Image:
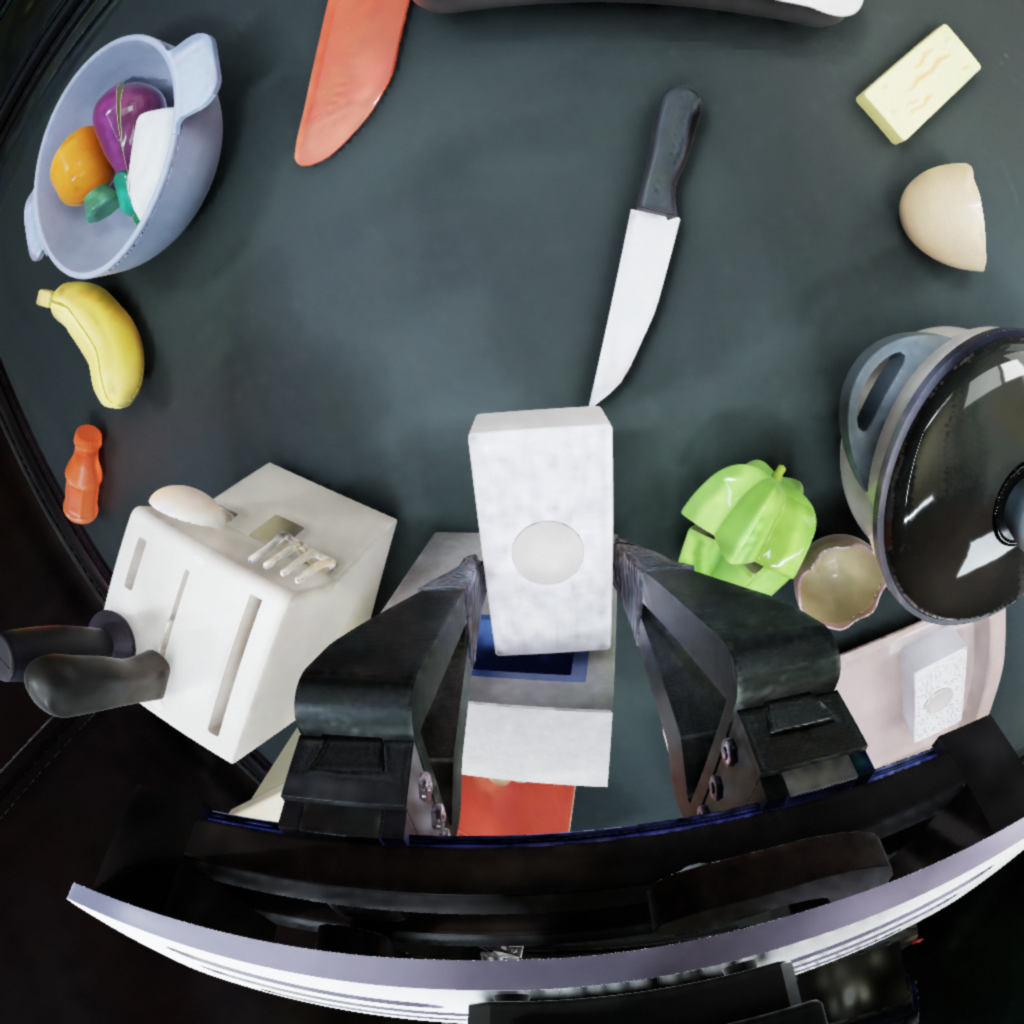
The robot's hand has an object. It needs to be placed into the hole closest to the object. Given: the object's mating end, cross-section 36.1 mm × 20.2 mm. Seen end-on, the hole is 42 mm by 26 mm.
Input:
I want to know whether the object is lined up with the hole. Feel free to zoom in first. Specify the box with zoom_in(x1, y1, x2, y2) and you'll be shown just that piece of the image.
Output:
zoom_in(360, 340, 750, 730)
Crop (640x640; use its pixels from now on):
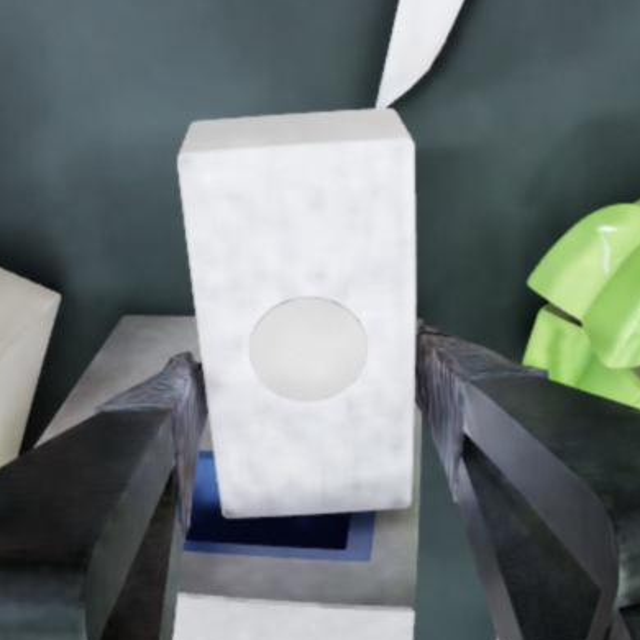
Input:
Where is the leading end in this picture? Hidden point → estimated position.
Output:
(315, 482)
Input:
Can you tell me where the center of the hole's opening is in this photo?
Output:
(247, 500)
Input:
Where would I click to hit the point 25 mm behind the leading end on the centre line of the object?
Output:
(309, 375)
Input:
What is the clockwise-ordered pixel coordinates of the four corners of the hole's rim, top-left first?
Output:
(164, 456), (357, 464), (346, 550), (128, 535)
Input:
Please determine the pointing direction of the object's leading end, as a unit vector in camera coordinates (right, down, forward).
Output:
[0.08, 0.90, 0.42]
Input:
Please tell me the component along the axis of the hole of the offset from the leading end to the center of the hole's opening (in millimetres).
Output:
2
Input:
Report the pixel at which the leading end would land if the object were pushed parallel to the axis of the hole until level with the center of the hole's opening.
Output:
(316, 490)
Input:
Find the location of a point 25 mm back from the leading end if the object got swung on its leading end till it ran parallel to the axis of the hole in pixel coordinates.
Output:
(309, 375)
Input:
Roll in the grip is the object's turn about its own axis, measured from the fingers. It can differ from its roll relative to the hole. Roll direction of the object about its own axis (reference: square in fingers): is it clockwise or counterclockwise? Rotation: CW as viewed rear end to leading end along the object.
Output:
Clockwise
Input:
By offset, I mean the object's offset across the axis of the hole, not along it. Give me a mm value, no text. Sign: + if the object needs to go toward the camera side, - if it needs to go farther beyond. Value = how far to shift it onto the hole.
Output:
1
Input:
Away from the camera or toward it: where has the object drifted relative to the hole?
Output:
Away from it
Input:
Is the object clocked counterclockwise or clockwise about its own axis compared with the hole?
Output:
Counterclockwise
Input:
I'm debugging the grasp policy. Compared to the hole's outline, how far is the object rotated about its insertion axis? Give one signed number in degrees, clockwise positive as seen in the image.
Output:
-9°
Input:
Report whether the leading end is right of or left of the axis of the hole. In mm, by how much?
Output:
14 mm right
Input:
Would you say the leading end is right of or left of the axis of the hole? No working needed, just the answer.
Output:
Right
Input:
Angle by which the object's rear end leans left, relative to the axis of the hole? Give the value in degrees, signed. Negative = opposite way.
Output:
0
